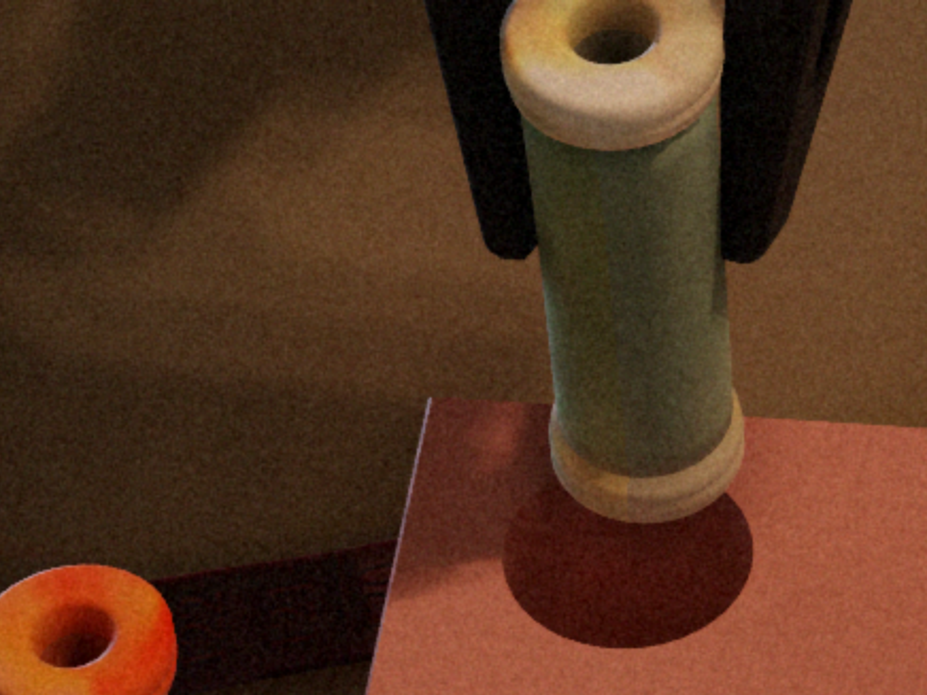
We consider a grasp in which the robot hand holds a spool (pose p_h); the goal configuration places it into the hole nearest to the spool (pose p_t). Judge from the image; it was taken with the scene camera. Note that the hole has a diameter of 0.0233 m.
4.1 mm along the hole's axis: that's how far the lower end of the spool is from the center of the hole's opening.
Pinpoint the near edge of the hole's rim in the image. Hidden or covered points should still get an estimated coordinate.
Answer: [632, 649]
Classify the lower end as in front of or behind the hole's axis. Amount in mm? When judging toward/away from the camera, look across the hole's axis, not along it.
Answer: 9 mm behind
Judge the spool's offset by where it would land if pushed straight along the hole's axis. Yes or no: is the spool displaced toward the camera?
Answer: No
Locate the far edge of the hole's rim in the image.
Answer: [623, 459]
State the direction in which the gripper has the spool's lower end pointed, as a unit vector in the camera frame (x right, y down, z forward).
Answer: [0.07, 0.58, 0.81]
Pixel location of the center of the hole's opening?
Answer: [627, 552]
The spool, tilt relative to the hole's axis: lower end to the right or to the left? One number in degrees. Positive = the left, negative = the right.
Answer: -1
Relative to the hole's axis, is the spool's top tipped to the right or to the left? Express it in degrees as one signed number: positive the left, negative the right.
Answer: 1
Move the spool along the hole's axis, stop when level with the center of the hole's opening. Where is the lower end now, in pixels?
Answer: [649, 481]
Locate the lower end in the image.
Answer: [648, 452]
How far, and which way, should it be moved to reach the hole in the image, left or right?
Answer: 2 mm left
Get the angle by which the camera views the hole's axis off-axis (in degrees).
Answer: 41
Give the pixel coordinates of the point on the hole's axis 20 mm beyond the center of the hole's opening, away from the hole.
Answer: [619, 404]
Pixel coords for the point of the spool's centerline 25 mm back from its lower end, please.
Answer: [633, 279]
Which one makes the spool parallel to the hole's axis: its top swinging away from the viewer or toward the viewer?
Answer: away
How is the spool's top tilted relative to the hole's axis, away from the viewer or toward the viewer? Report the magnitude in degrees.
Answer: 5 degrees toward
